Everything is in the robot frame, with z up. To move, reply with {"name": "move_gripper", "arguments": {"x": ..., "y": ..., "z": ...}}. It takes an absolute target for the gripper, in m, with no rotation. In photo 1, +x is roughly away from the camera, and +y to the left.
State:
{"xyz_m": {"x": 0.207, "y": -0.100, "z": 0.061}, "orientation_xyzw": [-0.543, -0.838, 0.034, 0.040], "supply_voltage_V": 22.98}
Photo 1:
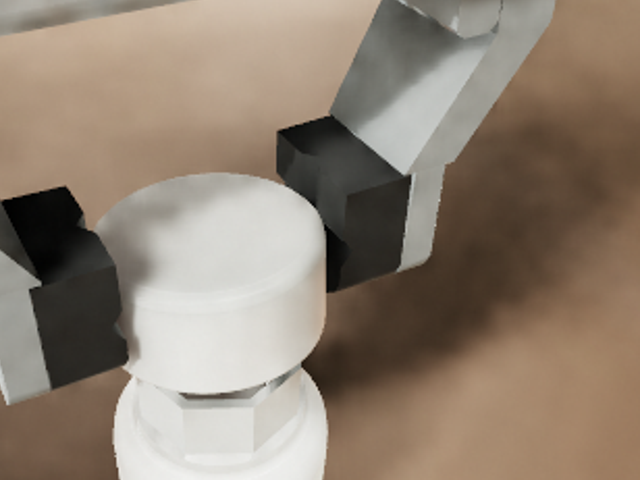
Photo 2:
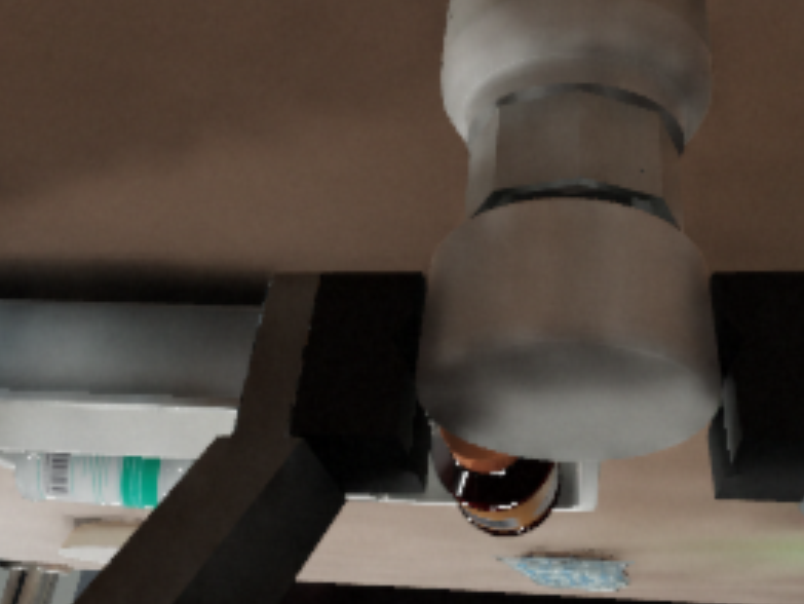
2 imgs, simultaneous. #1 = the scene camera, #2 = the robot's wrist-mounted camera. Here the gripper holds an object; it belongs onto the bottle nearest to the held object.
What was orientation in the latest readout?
[-0.543, -0.838, 0.034, 0.040]
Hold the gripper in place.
{"name": "move_gripper", "arguments": {"x": 0.207, "y": -0.100, "z": 0.061}}
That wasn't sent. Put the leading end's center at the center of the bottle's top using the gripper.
{"name": "move_gripper", "arguments": {"x": 0.207, "y": -0.100, "z": 0.055}}
